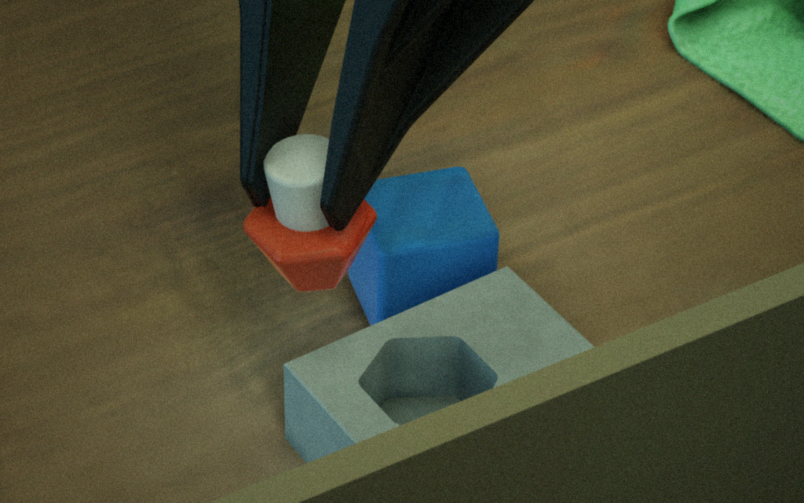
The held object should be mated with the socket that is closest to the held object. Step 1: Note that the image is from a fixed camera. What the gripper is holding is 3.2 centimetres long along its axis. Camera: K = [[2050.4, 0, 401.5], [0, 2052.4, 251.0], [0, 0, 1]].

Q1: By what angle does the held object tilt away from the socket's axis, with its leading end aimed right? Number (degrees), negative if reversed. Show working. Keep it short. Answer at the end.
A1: Leading end at [314, 270]
30 mm back along its center line: [304, 165]
If it were straight, that would be at [314, 162]
The difference has a component of 9.6 px left
At about 4.76 px/mm, that's 9.6 / 4.76 = 2.0 mm
Its tail end leans asin(2.0 / 30) = 4° that way, so its leading end points right
So: 4

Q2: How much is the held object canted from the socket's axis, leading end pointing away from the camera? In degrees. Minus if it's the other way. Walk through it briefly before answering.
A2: If it were straight, the held object would be seen about 49° from end-on
It's seen about 48° from end-on
Its tail end leans 49 - 48 = 1° toward the camera, so its leading end points away from the camera
So: 1

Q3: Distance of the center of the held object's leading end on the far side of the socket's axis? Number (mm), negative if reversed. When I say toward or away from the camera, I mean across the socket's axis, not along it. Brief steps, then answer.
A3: Leading end at [314, 270], socket at [428, 379]
Gap along the axis ≈ 24.9 mm
Pushed straight in, it lands at [315, 353]
Its miss has a component of 24.5 px away from the camera
Scale that way ≈ 3.05 px/mm
Offset = 24.5 / 3.05 = 8.0 mm
So: 8.0

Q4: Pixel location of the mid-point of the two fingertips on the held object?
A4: [293, 208]

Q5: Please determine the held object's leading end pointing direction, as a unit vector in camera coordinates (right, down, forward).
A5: [0.05, 0.74, 0.67]
